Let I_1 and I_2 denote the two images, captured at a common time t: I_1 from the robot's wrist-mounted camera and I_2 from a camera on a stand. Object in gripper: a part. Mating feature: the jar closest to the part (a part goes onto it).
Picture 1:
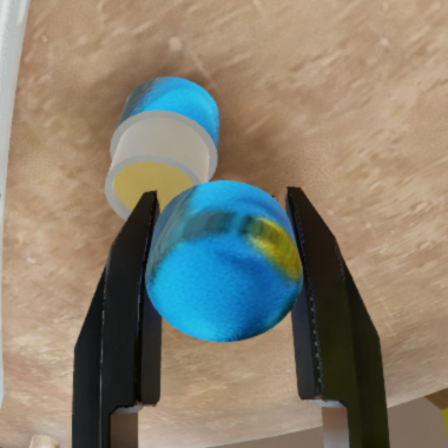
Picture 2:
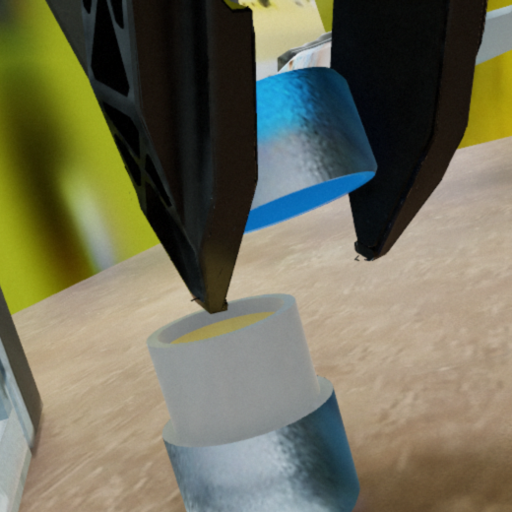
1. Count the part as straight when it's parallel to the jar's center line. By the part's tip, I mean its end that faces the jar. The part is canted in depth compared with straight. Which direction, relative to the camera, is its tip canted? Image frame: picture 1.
Away from the camera

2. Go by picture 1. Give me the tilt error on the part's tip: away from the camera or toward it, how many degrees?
Away from the camera, 15°

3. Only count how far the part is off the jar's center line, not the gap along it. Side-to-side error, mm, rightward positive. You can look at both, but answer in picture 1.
18.6 mm
